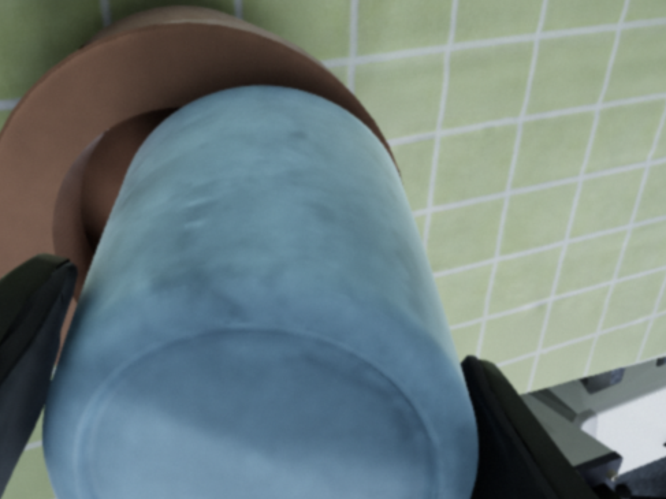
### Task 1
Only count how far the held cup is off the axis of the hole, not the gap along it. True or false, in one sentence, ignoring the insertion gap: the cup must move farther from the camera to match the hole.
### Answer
True, it must move farther from the camera.
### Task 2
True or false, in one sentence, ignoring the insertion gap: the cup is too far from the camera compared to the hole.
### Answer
False, it is not too far from the camera.
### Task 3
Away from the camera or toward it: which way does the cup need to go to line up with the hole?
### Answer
away
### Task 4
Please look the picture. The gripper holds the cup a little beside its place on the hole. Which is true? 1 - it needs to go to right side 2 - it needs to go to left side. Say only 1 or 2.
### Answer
2
